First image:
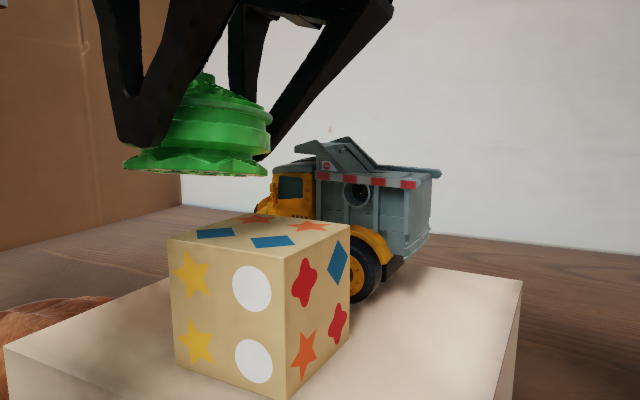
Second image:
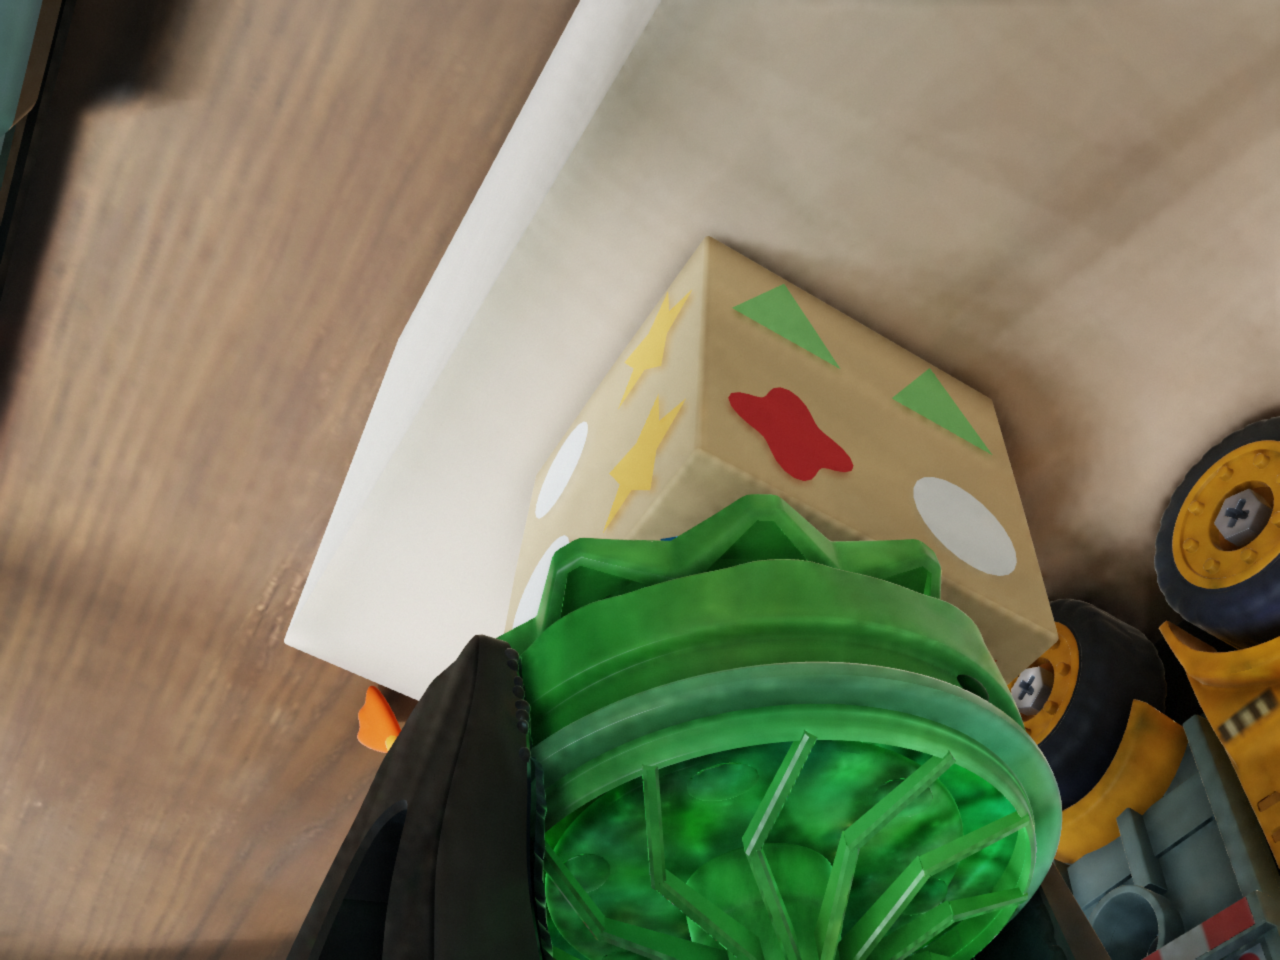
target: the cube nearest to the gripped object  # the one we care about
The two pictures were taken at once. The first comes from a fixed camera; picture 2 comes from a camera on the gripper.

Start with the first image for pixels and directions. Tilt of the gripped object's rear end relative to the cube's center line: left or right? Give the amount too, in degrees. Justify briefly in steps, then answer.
Leading end at x=197, y=173
30 mm back along its center line: x=200, y=88
If it were straight, that would be at x=193, y=85
The difference has a component of 6.3 px right
At about 2.99 px/mm, that's 6.3 / 2.99 = 2.1 mm
Its rear end leans asin(2.1 / 30) = 4° that way, so its leading end points left
=> Right, 4°
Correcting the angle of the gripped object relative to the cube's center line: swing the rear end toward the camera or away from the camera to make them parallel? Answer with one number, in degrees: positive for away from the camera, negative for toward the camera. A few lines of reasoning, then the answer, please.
If it were straight, the gripped object would be seen about 83° from end-on
It's seen about 92° from end-on
Its rear end leans 92 - 83 = 9° away from the camera, so its leading end points toward the camera
=> -9
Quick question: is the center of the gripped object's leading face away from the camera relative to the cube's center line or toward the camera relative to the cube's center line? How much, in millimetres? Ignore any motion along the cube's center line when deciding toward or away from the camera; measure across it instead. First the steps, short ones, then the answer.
The first image: leading end at x=197, y=173, cube at x=263, y=229
The second image: leading end at x=718, y=688, cube at x=761, y=683
Let g be the gap along the axis, d the offset away from the first image's camera, and s the offset to the right in the first image
s ≈ -22.7 mm
In the first image it looks 20.2 mm out along the axis: 0.97 g + 0.25 d + 0.02 s = 20.2
In the second image it looks -4.1 mm across the axis (right is positive): 1.0 d + 0.08 s = -4.1
Solving: g = 21.9 mm, d = -2.3 mm
=> Toward, 2.3 mm
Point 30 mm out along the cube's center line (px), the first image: x=261, y=148
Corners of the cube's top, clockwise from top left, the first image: x=164, y=236, x=249, y=210, x=351, y=222, x=283, y=256
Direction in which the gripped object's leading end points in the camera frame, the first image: [-0.04, 1.00, 0.01]
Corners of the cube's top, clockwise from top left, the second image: x=695, y=450, x=1066, y=644, x=811, y=862, x=482, y=719
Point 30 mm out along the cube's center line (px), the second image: x=764, y=903
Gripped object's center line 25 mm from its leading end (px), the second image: x=766, y=925
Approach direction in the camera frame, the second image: [0.06, -0.61, 0.79]
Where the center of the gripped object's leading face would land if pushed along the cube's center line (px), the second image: x=721, y=539
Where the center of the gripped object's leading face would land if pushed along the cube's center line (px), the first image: x=200, y=233
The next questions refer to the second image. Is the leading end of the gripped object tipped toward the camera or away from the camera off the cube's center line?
Toward
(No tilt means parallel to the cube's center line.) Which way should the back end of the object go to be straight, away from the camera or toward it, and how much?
Toward the camera, 3 degrees.
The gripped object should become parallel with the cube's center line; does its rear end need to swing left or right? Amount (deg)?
Left, 10°
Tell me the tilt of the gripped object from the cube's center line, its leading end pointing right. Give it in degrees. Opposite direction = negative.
-10
